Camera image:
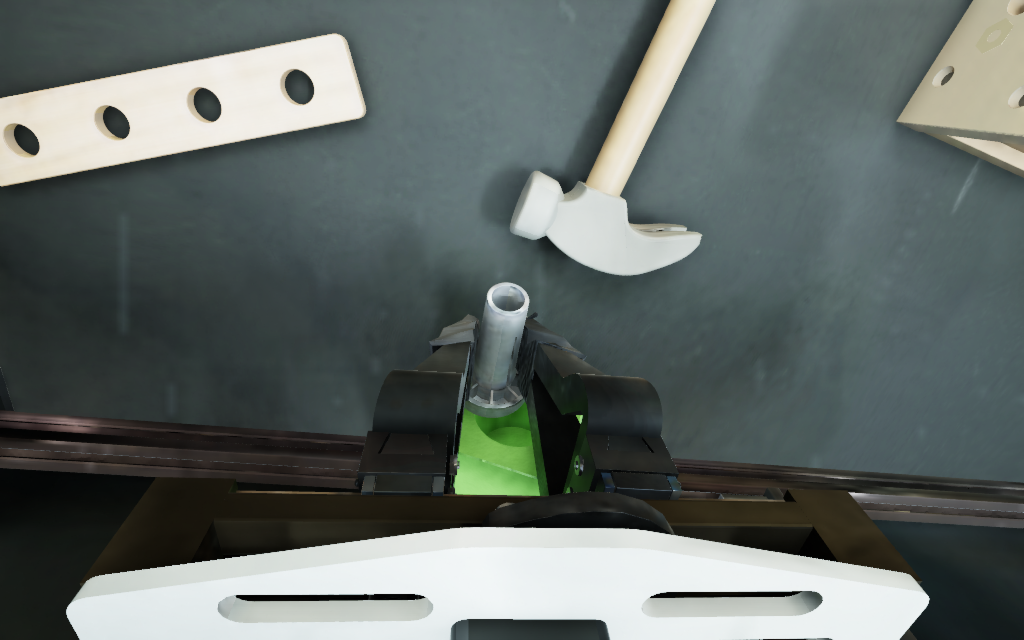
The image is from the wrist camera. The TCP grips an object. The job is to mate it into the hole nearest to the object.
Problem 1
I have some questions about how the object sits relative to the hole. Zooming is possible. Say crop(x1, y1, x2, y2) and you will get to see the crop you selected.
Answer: crop(310, 120, 650, 460)
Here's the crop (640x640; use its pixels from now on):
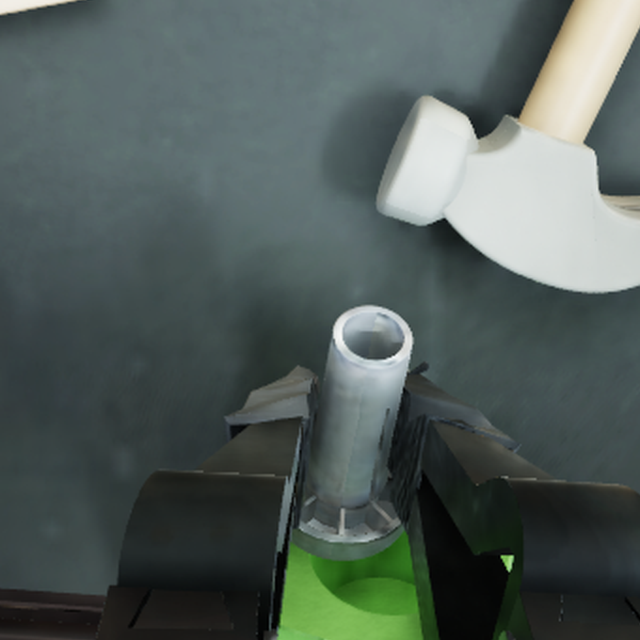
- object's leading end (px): (340, 496)
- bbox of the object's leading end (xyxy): [266, 436, 411, 563]
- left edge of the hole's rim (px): (308, 541)
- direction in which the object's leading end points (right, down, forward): [-0.14, 0.60, 0.79]
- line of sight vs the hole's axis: 39°
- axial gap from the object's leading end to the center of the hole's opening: 3 mm
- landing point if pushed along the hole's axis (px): (339, 507)
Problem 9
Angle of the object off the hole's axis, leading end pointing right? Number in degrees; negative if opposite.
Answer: -5
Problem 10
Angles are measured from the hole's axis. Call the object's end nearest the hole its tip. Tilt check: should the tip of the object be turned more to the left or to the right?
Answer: right
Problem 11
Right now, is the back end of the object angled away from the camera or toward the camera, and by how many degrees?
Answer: Toward the camera, 12 degrees
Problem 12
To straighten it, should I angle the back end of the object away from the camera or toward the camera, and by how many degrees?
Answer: Away from the camera, 12 degrees
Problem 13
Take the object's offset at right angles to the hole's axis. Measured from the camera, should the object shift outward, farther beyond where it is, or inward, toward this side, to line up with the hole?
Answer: Inward
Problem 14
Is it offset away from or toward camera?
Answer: Away
